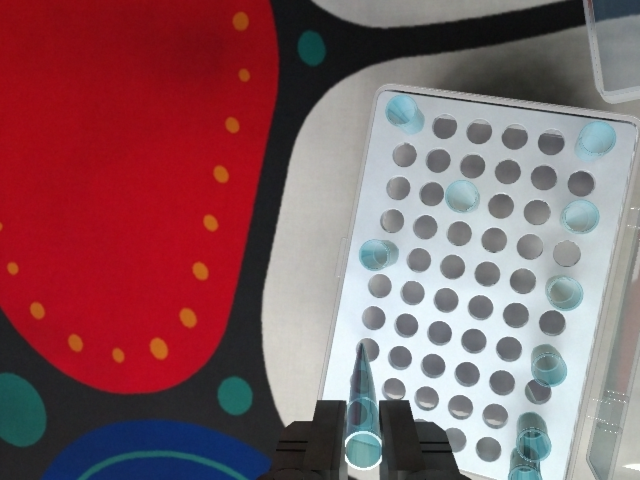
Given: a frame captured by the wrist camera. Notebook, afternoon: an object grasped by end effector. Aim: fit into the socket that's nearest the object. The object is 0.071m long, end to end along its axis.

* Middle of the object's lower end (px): (361, 344)
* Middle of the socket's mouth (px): (367, 349)
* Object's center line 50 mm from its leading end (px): (362, 409)
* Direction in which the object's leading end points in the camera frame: [0.06, -0.16, 0.99]
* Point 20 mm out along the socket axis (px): (353, 362)
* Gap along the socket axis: 1 mm
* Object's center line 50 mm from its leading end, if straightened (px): (318, 379)
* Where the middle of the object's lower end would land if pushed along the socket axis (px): (362, 344)
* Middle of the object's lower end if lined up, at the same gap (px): (367, 350)
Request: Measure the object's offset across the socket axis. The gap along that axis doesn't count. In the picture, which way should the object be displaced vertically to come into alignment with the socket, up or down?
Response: Down
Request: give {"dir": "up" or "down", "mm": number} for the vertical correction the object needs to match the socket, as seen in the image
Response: {"dir": "down", "mm": 2}
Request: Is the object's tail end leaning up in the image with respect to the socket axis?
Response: No
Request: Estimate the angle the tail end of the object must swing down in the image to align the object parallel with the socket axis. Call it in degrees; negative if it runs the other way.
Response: -8
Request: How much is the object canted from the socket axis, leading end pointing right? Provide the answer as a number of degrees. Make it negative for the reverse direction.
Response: -12
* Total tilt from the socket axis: 15°
